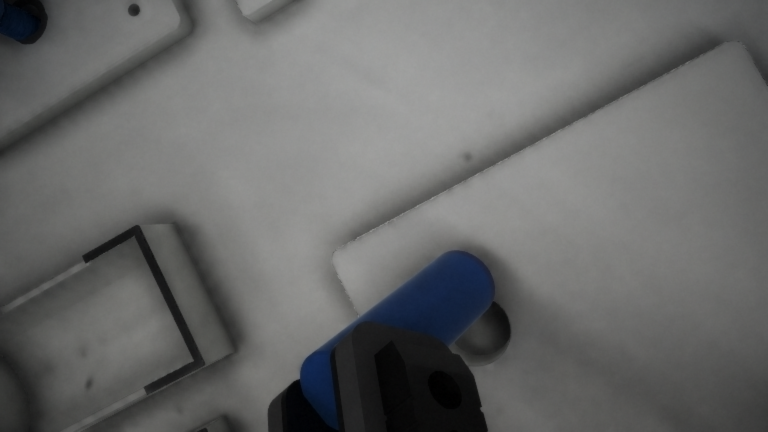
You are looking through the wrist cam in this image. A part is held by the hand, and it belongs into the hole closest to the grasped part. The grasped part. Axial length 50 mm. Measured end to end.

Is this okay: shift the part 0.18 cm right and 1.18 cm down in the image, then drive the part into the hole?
Not yet. Swing the part's tail end 20.0 degrees right and 17.9 degrees up in the image, pivoting on its leading end. Then make that move, and slide it straight in.
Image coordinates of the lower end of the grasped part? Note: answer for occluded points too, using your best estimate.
(463, 282)
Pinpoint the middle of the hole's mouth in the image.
(473, 330)
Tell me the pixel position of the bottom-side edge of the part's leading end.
(468, 315)
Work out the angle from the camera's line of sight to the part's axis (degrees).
35.5 degrees
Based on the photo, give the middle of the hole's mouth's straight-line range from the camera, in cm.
18.3 cm
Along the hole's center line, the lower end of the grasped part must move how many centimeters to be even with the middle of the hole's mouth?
Can't tell exactly when looking along the axis: about 0.00 to 1.60 cm. A look from the side would help.
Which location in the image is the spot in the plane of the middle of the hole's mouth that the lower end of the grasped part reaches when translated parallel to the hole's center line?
(466, 279)
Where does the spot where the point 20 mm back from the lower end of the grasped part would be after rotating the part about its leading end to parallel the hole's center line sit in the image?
(452, 291)
